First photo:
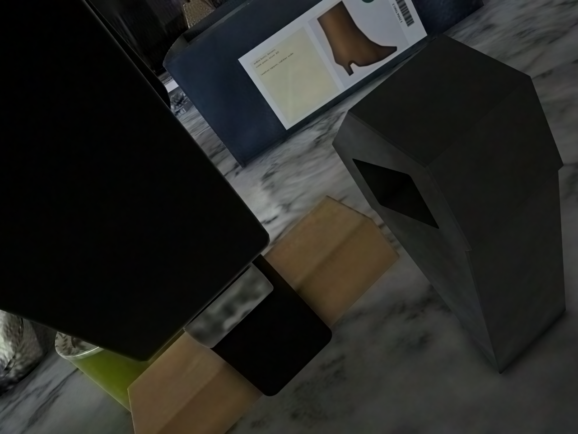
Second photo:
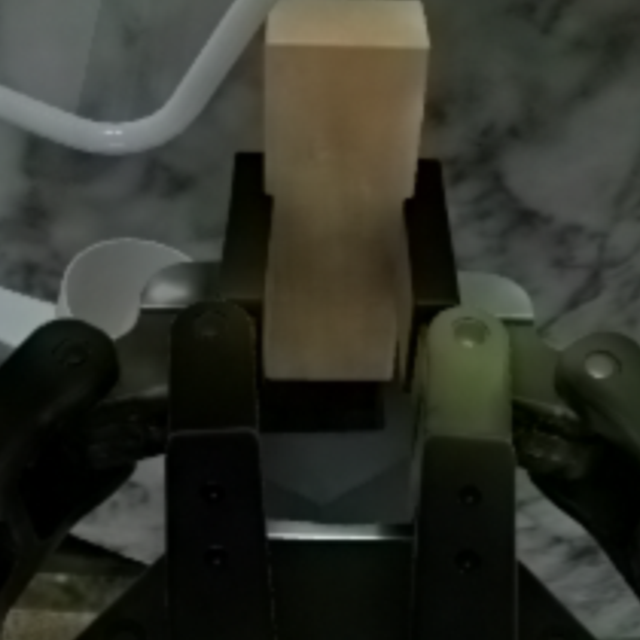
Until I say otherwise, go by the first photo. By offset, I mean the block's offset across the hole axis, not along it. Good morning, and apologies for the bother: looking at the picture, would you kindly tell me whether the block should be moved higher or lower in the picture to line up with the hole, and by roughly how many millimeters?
Higher, by 1 mm
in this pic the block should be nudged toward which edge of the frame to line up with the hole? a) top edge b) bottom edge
a
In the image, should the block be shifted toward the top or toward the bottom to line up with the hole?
Toward the top
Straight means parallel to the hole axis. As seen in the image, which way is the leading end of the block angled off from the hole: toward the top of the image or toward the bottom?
top
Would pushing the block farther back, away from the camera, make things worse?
Yes
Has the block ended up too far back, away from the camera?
Yes
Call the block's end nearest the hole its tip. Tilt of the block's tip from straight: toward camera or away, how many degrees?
Toward, 3°
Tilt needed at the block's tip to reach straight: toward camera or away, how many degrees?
Away, 3°
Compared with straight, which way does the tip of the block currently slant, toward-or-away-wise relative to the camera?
Toward the camera
